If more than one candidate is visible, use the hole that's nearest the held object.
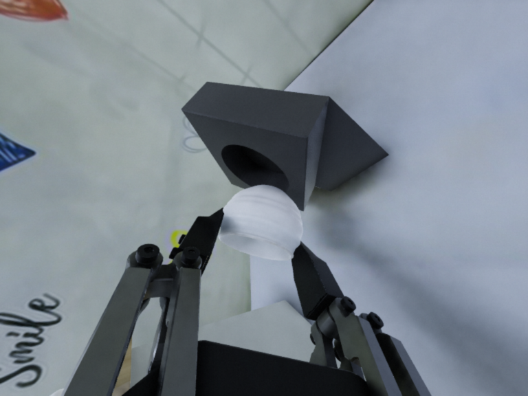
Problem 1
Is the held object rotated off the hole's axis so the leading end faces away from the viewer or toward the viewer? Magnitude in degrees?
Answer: 11° away
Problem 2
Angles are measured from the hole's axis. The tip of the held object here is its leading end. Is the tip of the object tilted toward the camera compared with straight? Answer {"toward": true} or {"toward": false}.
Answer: {"toward": false}
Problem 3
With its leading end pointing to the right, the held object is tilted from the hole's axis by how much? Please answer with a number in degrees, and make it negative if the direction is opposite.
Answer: -10
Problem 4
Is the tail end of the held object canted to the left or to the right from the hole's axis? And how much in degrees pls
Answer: 10° right
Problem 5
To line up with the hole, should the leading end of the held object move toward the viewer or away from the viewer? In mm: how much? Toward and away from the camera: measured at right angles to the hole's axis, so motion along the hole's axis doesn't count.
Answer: 8 mm away
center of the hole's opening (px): (254, 173)
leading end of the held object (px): (269, 195)
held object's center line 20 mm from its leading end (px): (263, 217)
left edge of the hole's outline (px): (221, 154)
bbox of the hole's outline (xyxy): [221, 144, 289, 194]
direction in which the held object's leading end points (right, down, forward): [0.24, -0.84, 0.49]
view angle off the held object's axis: 59°
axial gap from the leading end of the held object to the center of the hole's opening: 14 mm
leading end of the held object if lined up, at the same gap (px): (246, 186)
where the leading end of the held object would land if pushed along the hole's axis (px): (276, 181)
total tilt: 15°
